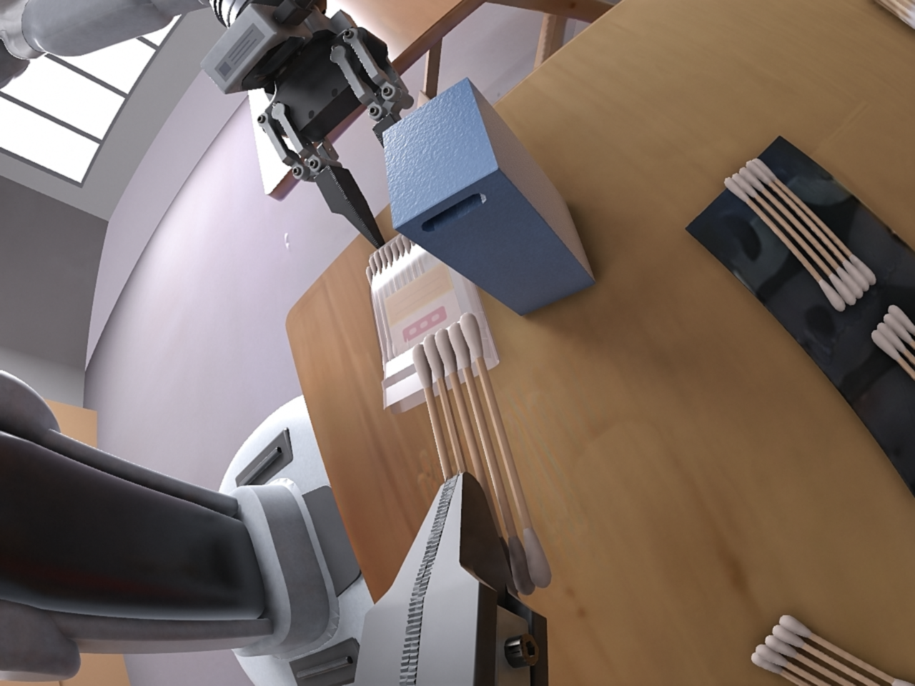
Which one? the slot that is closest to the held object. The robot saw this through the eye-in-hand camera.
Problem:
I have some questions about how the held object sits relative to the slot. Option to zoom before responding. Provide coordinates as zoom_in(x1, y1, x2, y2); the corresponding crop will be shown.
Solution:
zoom_in(210, 60, 680, 530)
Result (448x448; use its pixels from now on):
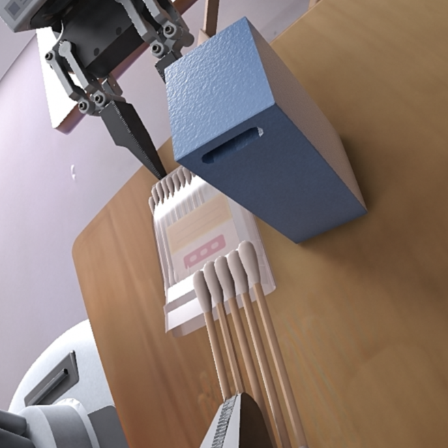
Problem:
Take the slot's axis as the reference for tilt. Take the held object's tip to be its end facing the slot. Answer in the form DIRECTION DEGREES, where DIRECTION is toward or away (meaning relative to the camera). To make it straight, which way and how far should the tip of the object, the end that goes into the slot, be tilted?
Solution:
toward 5
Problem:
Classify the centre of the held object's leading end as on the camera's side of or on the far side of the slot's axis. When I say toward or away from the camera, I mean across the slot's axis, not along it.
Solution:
far side
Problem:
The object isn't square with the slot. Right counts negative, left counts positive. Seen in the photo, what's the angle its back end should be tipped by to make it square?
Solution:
4°
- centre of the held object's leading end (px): (221, 255)
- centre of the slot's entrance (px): (232, 146)
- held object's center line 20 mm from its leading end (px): (238, 319)
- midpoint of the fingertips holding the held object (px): (239, 393)
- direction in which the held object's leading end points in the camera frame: [-0.23, -0.84, 0.48]
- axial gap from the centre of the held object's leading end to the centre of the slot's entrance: 32.0 mm
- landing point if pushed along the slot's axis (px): (206, 165)
